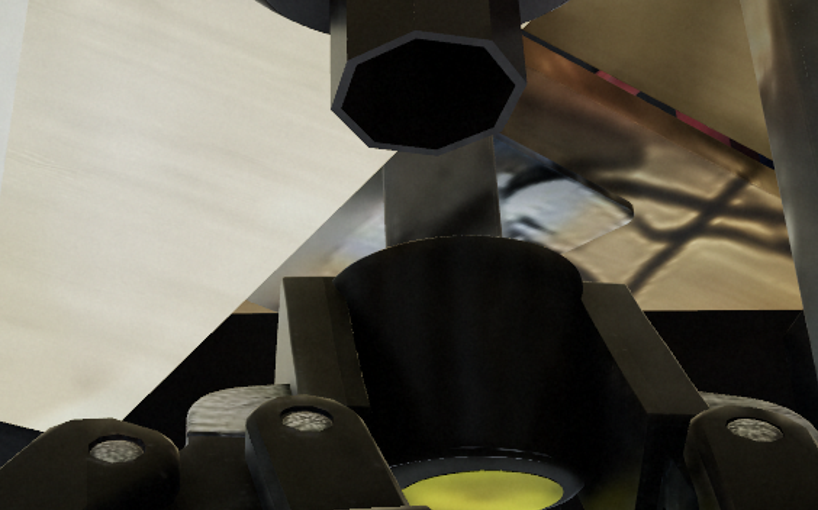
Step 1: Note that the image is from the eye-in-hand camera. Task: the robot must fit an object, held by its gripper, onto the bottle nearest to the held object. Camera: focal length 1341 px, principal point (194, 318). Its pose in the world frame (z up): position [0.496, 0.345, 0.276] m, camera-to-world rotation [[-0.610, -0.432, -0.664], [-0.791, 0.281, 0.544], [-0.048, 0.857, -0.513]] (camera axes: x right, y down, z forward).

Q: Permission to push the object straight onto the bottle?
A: Not yet. Tilt the object's rear end 7° nearer to the camera, pivoting on its leading end. Shift the object 1.8 mm to the left and 4.0 mm nearer to the camera. Then guide it straight on.
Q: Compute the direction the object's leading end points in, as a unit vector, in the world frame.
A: [0.11, -0.05, -0.99]
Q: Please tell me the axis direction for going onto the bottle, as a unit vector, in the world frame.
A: [0.00, 0.00, -1.00]
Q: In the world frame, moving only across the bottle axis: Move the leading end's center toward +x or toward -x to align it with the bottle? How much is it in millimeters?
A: 4.3 mm +x
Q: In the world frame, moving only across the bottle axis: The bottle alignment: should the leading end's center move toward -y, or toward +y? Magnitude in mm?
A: 0.2 mm -y
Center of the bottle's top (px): (427, 96)
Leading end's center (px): (451, 293)
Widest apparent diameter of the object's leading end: 256 px
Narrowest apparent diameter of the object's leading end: 108 px
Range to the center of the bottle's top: 18.8 cm
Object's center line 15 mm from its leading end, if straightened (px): (458, 397)
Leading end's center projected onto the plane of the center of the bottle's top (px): (441, 114)
